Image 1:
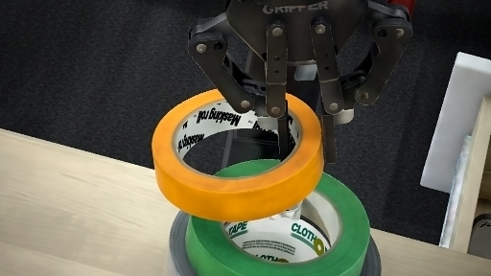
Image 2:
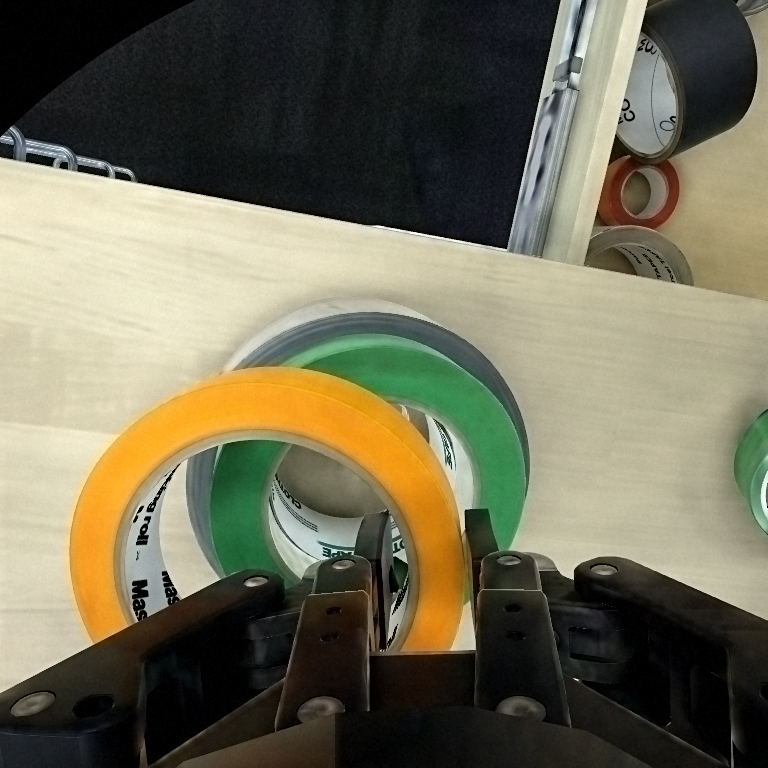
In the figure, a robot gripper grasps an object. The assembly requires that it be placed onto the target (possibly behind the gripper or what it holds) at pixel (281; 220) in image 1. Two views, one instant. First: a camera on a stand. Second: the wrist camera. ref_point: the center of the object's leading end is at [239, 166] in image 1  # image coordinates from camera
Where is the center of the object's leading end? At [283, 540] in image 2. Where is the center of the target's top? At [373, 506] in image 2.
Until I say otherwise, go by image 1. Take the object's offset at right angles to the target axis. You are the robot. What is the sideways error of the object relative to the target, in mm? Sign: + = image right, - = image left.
-32.9 mm
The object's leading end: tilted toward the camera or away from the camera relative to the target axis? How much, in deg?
1 degree toward
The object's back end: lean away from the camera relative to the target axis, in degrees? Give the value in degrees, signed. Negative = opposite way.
1
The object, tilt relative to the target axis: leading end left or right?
Right
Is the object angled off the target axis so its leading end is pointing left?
No
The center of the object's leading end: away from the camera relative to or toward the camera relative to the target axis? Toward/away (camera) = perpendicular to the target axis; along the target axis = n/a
Away
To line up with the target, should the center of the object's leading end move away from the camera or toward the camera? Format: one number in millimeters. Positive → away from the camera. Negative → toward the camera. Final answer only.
-3.8
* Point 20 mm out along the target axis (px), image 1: [286, 197]
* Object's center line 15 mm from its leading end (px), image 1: [237, 148]
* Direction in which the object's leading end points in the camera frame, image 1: [0.08, 0.78, 0.62]
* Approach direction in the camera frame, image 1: [-0.15, 0.74, 0.65]
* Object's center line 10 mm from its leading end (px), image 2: [276, 556]
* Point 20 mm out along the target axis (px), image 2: [382, 532]
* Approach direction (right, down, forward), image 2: [-0.16, -0.24, 0.96]
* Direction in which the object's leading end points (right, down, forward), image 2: [0.06, -0.21, 0.98]
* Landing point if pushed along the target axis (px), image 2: [282, 494]
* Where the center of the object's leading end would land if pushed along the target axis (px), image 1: [232, 205]
